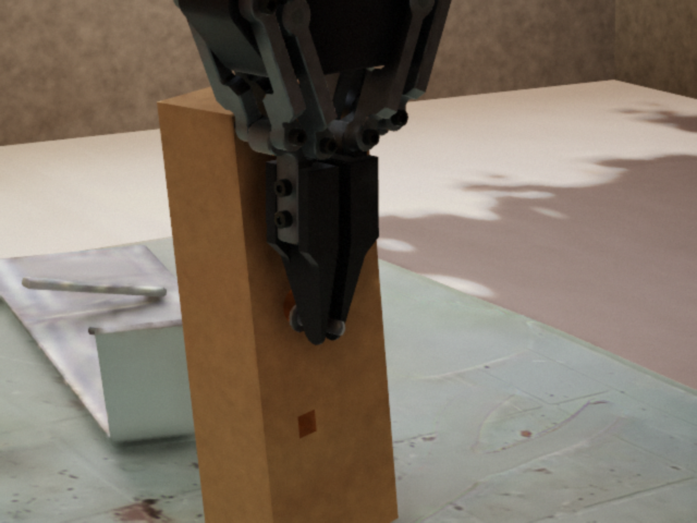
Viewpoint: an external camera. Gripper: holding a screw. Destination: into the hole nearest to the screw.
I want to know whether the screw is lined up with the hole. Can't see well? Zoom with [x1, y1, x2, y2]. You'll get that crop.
[250, 250, 370, 370]
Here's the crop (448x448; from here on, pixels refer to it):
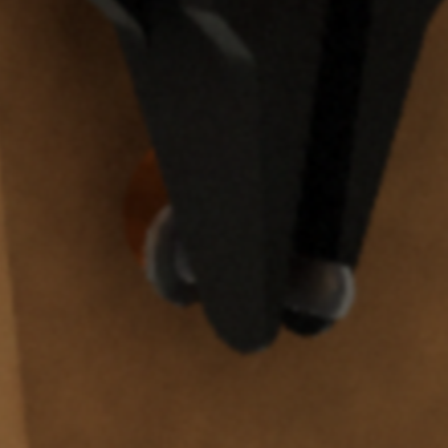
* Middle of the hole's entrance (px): (170, 207)
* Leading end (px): (169, 247)
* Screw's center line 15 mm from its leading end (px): (289, 280)
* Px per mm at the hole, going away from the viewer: 8.0
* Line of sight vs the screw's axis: 45°
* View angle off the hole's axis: 45°
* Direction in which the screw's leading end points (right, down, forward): [-0.70, -0.17, 0.69]
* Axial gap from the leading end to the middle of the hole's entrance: 0.0051 m
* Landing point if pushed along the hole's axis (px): (129, 236)
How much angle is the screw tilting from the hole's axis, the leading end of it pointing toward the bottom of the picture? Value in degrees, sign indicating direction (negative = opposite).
0
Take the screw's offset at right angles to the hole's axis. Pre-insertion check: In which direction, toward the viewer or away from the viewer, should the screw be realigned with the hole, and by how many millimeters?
Away from the viewer, 3.9 mm
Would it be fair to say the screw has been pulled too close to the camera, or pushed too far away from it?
pulled
